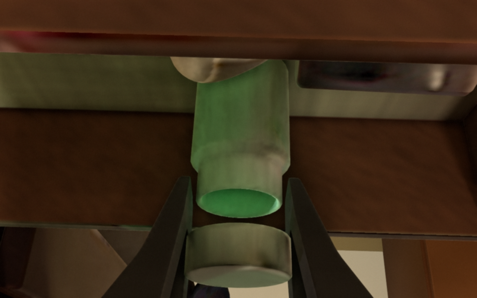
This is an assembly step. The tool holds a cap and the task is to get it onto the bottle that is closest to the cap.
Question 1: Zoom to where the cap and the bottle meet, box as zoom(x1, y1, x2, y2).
zoom(160, 140, 310, 290)
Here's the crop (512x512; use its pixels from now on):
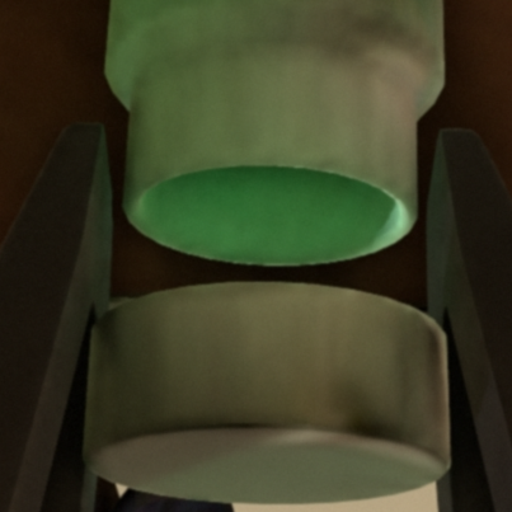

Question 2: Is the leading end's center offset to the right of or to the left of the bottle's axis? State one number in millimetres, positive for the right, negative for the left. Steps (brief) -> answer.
Leading end at (268, 336), bottle at (269, 218)
Gap along the axis ≈ 9.3 mm
Pushed straight on, it lands at (271, 230)
Its miss has a component of 2.4 px to the right
Scale that way ≈ 11.75 px/mm
Offset = 2.4 / 11.75 = 0.2 mm
Answer: 0.2

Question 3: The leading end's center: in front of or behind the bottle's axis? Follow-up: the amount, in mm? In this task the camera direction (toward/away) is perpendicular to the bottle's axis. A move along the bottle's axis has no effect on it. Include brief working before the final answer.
Leading end at (268, 336), bottle at (269, 218)
Gap along the axis ≈ 9.3 mm
Pushed straight on, it lands at (271, 230)
Its miss has a component of 12.2 px away from the viewer
Scale that way ≈ 4.19 px/mm
Offset = 12.2 / 4.19 = 2.9 mm
Answer: Behind, 2.9 mm

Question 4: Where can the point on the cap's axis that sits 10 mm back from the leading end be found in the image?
(266, 457)

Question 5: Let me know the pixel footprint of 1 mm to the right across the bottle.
11.9

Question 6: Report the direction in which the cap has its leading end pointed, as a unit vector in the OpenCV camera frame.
[0.02, -0.89, 0.46]
